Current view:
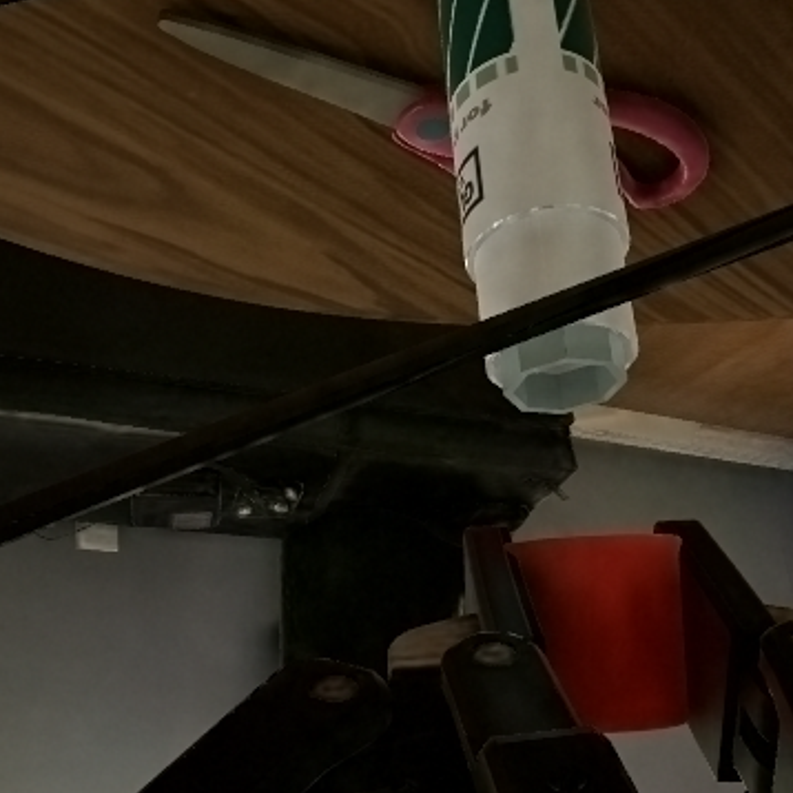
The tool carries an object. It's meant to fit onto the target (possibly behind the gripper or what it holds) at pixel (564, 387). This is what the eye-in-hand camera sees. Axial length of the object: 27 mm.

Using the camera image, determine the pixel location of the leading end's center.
[587, 542]

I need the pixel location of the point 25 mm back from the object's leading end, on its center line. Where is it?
[598, 714]

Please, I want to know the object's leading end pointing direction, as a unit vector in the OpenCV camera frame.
[-0.04, -0.99, 0.11]

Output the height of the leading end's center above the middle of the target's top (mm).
24.7 mm

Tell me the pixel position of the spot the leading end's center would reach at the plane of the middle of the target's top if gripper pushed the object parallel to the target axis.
[567, 391]

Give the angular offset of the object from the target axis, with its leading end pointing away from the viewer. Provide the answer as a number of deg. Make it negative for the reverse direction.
-14.2

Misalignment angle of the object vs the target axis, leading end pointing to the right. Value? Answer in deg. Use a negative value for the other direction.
4.1

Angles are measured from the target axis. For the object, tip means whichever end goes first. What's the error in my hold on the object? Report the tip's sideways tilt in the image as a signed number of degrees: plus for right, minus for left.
4.1°

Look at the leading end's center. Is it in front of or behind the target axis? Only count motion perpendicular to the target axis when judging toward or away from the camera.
Behind

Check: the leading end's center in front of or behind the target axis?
Behind

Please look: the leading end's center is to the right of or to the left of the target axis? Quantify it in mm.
Right, 0.2 mm
